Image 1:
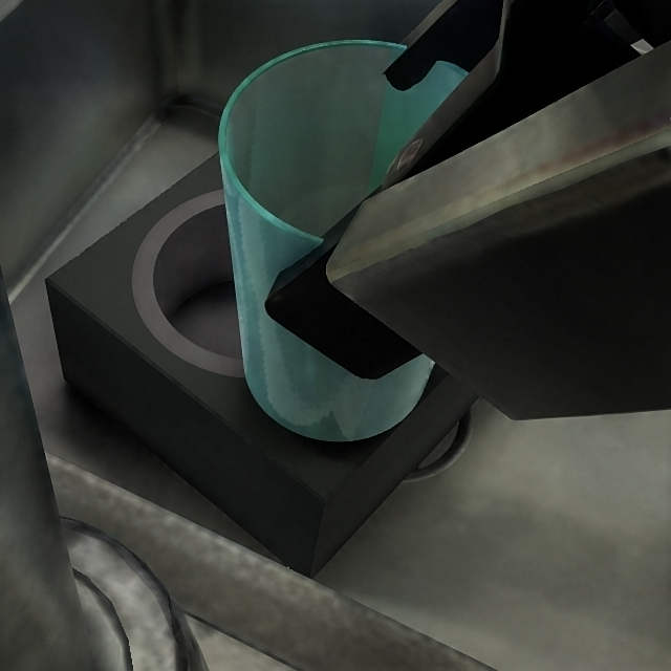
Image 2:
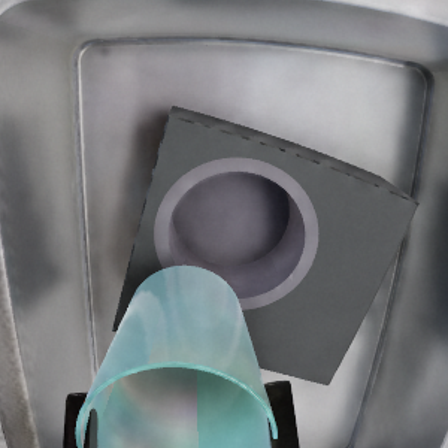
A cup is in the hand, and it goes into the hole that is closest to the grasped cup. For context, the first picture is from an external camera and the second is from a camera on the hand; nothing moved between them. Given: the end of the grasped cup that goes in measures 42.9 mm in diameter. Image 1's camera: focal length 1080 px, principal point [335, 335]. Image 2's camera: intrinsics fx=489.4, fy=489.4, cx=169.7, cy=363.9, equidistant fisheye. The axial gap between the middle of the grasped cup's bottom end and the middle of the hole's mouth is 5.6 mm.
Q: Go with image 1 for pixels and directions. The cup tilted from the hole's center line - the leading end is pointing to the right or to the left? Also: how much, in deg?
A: Right, 1.3°

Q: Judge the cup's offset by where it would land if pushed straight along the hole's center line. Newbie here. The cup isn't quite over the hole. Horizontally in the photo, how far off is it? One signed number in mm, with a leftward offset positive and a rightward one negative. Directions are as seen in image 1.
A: -19.4 mm

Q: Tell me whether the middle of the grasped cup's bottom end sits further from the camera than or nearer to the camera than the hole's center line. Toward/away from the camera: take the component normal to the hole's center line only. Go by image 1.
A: Nearer

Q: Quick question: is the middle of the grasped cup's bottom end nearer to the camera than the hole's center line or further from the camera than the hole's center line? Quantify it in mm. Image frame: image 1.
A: Nearer, 25.3 mm

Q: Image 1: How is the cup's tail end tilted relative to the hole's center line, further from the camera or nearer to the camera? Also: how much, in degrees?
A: 0.0°

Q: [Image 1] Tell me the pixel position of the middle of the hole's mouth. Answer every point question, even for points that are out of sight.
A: [256, 276]

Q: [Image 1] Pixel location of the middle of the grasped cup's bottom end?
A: [335, 364]

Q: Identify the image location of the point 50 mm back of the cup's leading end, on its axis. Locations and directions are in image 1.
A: [358, 201]

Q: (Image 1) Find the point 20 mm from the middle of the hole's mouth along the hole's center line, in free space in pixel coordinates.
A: [260, 217]

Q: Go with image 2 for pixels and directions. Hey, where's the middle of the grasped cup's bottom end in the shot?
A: [185, 315]

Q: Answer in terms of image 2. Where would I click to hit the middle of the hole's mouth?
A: [237, 238]

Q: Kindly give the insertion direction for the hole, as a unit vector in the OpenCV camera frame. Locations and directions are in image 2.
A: [0.04, -0.57, 0.82]

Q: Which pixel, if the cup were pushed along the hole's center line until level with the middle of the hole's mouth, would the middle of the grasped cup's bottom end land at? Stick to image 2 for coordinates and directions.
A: [185, 307]

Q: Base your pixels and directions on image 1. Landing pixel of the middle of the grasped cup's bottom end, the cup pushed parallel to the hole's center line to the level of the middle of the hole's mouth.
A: [333, 378]
